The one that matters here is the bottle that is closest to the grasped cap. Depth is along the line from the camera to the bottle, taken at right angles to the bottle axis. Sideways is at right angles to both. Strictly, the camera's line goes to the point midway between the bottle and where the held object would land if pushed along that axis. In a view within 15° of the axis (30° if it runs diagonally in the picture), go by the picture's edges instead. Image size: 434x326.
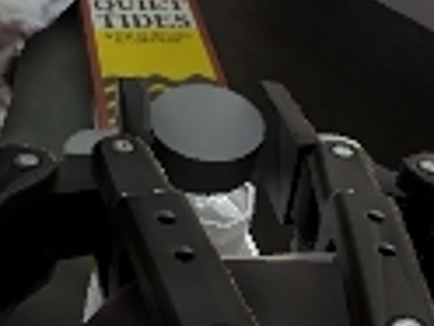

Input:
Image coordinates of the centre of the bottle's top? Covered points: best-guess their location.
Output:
x=214, y=192
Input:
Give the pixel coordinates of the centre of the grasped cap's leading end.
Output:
x=200, y=154
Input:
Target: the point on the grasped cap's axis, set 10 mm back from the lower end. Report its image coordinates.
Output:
x=206, y=126
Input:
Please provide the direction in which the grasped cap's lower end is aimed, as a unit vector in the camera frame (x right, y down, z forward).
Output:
[-0.03, 0.77, 0.64]
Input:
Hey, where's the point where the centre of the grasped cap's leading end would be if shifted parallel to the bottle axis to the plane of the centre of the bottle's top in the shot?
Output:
x=190, y=187
